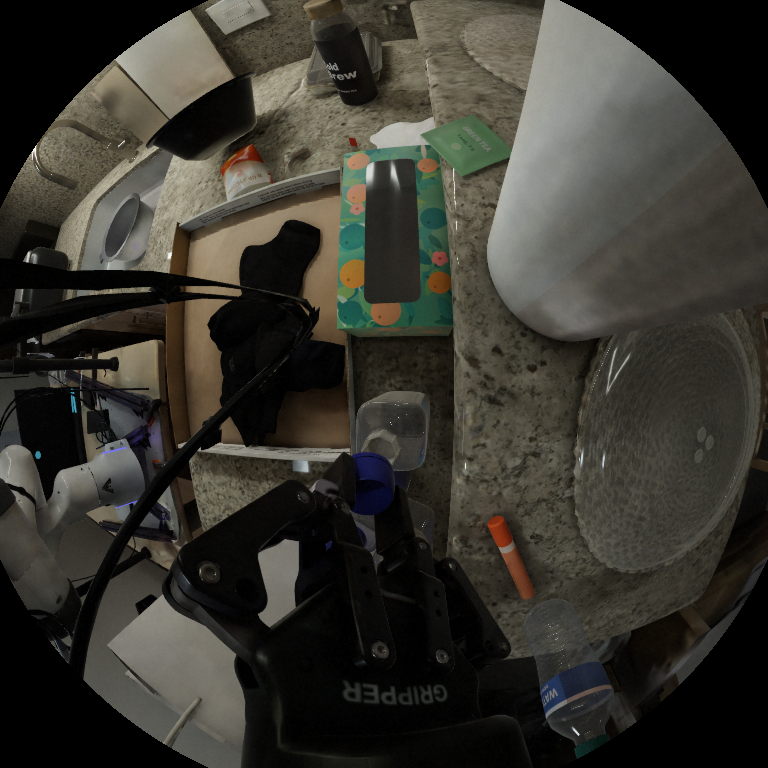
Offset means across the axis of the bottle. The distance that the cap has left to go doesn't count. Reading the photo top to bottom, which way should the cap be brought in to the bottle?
Toward the top

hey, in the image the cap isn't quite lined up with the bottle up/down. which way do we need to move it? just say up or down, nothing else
up

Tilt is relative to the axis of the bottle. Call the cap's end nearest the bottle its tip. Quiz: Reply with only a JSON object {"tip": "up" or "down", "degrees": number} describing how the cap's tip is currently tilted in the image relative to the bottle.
{"tip": "up", "degrees": 16}

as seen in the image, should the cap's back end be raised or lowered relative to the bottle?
it should be raised.

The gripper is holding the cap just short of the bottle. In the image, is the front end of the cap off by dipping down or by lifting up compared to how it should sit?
up

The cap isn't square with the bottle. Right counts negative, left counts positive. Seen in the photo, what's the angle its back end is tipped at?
-15°
